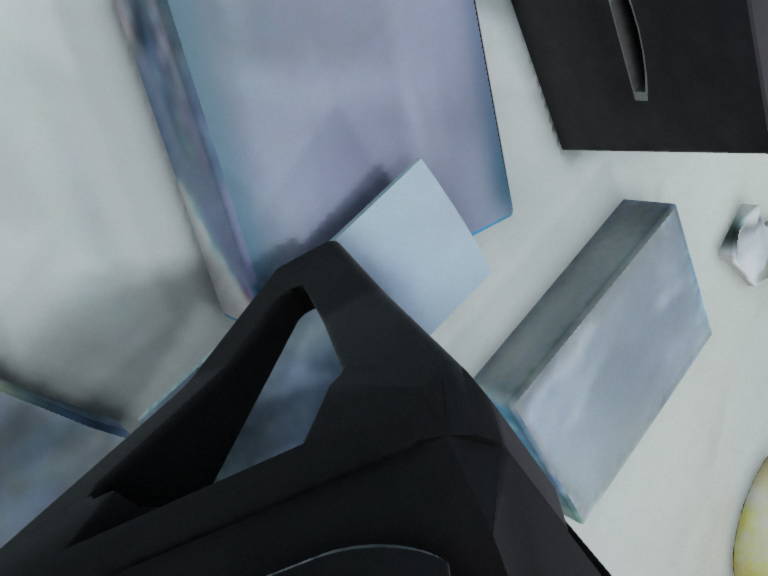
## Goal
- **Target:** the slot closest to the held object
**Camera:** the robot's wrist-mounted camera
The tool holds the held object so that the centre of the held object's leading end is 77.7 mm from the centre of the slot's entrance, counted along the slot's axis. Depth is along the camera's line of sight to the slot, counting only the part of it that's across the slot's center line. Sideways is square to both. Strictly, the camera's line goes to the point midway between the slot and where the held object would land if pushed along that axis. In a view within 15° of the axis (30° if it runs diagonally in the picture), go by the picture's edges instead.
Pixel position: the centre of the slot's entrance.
(627, 30)
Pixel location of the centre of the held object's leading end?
(458, 218)
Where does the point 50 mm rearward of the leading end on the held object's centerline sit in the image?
(291, 380)
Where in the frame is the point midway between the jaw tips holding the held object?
(358, 318)
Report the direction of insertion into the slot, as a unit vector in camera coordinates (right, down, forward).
[0.66, -0.64, 0.39]
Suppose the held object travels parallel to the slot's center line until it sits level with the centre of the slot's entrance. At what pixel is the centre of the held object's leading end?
(639, 40)
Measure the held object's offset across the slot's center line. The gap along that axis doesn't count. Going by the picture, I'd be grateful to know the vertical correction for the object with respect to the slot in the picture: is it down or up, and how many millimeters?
Up, 4.1 mm
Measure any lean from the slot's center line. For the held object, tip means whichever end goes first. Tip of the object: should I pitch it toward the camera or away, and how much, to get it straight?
Away, 13°
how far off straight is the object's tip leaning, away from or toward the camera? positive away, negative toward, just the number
-13°
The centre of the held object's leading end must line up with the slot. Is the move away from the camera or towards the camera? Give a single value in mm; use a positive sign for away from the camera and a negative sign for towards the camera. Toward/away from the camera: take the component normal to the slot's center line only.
0.4
